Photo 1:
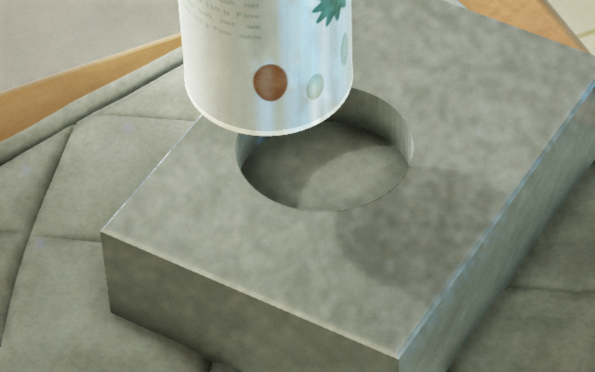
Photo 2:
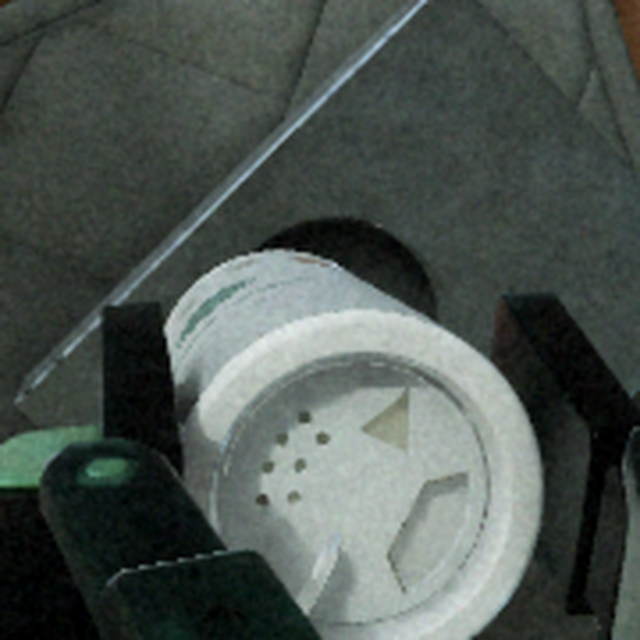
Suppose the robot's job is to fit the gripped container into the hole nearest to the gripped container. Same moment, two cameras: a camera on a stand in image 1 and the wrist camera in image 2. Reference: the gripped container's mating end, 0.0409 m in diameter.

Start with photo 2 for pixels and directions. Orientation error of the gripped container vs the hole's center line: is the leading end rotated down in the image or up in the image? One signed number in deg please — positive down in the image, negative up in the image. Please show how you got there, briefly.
Leading end at x=278, y=372
50 mm back along its center line: x=315, y=436
If it were straight, that would be at x=315, y=429
The difference has a component of 6.6 px down in the image
At about 7.4 px/mm, that's 6.6 / 7.4 = 0.9 mm
Its tail end leans asin(0.9 / 50) = 1° that way, so its leading end points up in the image
=> -1

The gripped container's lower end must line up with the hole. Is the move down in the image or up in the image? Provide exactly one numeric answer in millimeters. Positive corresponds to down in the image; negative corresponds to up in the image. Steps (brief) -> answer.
Leading end at x=278, y=372, hole at x=336, y=338
Gap along the axis ≈ 29.7 mm
Pushed straight in, it lands at x=262, y=348
Its miss has a component of 11.0 px down in the image
Scale that way ≈ 5.31 px/mm
Offset = 11.0 / 5.31 = 2.1 mm
=> -2.1
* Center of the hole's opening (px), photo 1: x=324, y=146
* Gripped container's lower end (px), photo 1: x=269, y=77
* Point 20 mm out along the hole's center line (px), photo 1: x=322, y=89
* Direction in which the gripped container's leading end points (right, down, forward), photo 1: [0.02, 0.68, 0.73]
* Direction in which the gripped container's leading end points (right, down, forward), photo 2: [0.01, -0.17, 0.99]
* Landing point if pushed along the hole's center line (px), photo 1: x=273, y=163
